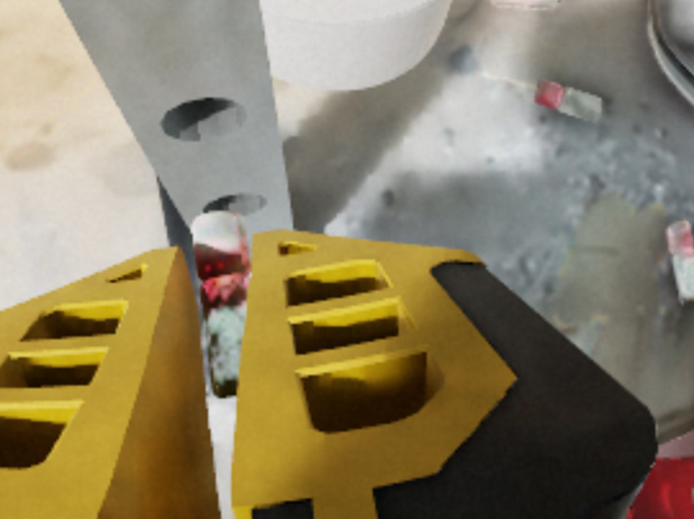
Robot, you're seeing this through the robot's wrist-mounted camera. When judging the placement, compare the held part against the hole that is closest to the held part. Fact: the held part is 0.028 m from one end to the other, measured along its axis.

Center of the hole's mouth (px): (204, 120)
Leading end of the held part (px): (217, 216)
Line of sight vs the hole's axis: 61 degrees
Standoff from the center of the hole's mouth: 15.5 mm
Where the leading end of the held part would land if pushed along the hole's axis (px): (205, 131)

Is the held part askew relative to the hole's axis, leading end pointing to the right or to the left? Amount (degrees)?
0 degrees

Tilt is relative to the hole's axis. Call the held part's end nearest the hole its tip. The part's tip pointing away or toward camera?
toward

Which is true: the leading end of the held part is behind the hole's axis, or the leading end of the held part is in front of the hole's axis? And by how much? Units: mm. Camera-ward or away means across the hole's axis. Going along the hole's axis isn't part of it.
Behind, 3.8 mm

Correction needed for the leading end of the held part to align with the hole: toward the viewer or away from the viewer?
Toward
